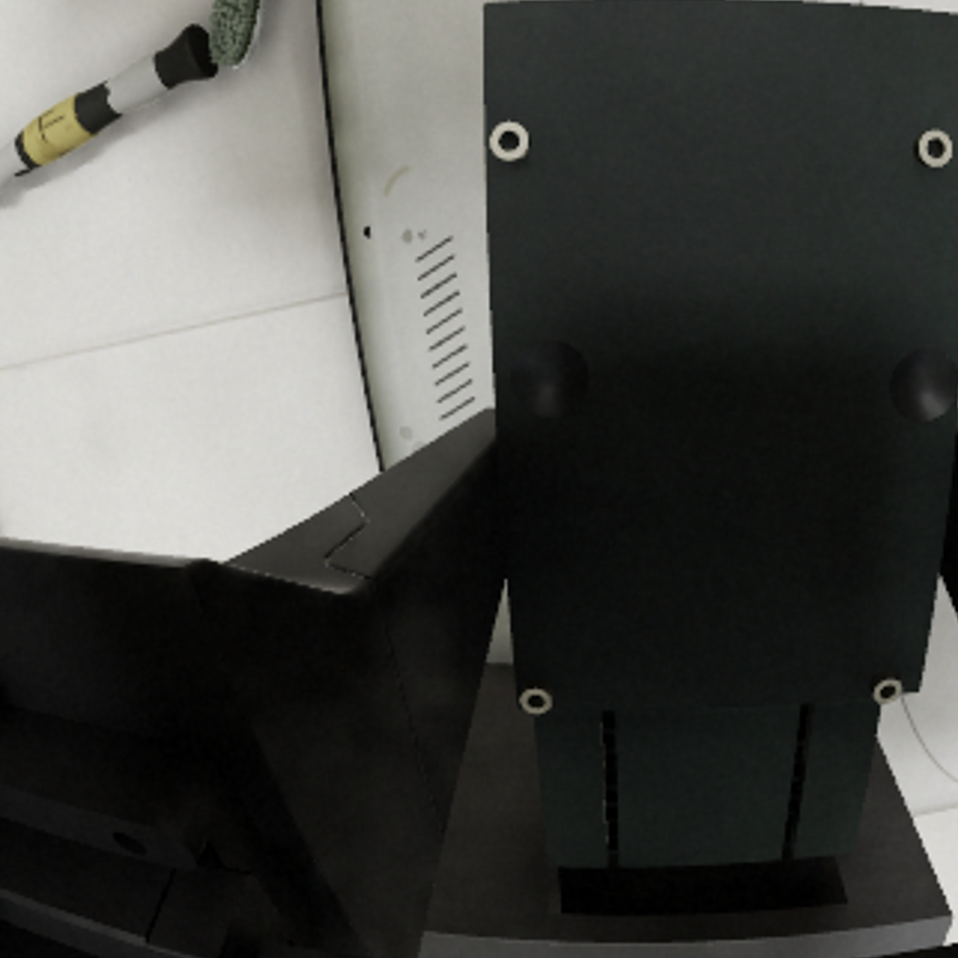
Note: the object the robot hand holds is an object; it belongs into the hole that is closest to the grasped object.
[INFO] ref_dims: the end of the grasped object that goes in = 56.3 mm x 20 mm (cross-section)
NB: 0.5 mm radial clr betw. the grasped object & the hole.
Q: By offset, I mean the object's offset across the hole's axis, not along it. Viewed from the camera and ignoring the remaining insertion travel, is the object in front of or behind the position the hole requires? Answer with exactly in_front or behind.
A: behind

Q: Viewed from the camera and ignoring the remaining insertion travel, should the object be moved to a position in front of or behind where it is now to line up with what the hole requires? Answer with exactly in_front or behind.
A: in_front

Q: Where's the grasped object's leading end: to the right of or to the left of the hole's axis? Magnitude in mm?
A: 0.3 mm left

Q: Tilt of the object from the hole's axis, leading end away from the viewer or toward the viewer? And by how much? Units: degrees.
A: 0.6° away
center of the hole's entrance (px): (697, 875)
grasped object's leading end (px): (699, 828)
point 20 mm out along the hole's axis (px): (702, 806)
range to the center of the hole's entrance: 17.0 cm
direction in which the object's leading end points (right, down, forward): [0.01, 0.98, 0.22]
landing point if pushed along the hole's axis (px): (695, 869)
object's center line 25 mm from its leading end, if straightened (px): (706, 730)
